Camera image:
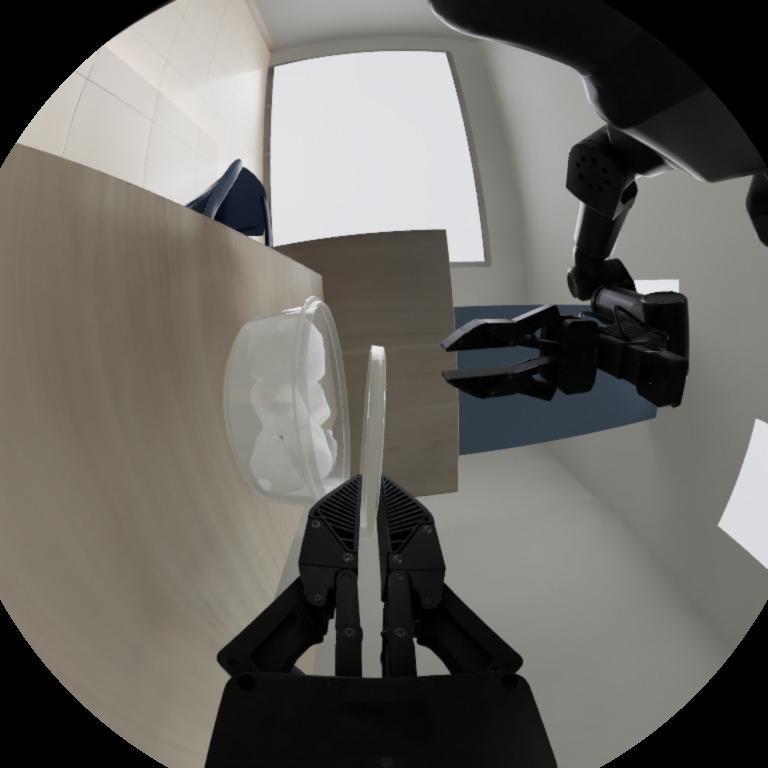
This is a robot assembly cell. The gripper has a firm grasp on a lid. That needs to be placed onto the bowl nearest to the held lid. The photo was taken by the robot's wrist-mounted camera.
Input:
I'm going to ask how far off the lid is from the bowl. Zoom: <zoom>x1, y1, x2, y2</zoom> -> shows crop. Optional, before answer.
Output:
<zoom>190, 220, 590, 620</zoom>
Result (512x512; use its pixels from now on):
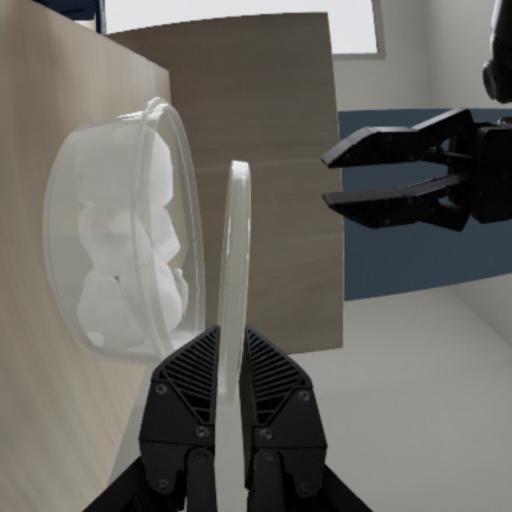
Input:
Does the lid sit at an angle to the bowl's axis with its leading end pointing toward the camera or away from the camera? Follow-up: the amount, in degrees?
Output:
toward, 6 degrees
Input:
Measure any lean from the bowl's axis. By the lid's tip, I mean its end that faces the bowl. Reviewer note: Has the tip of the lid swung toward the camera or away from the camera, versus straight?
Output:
The tip has swung 6° toward the camera.
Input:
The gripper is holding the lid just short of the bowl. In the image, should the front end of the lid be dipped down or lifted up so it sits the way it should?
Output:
down
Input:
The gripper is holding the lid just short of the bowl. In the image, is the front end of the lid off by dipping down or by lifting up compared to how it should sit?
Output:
up
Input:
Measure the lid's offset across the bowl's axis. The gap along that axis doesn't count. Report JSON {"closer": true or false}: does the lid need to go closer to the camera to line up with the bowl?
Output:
{"closer": true}
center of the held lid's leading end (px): (221, 284)
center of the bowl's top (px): (185, 238)
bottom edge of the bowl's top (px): (197, 370)
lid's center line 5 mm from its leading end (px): (229, 285)
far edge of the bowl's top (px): (202, 243)
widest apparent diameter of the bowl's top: 271 px
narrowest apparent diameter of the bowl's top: 52 px
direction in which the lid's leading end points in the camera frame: [-0.99, -0.08, -0.07]
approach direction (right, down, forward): [-1.00, 0.09, 0.00]
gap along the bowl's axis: 15 mm
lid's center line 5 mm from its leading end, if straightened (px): (229, 284)
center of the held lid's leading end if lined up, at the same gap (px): (212, 235)
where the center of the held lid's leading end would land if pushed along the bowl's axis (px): (197, 286)
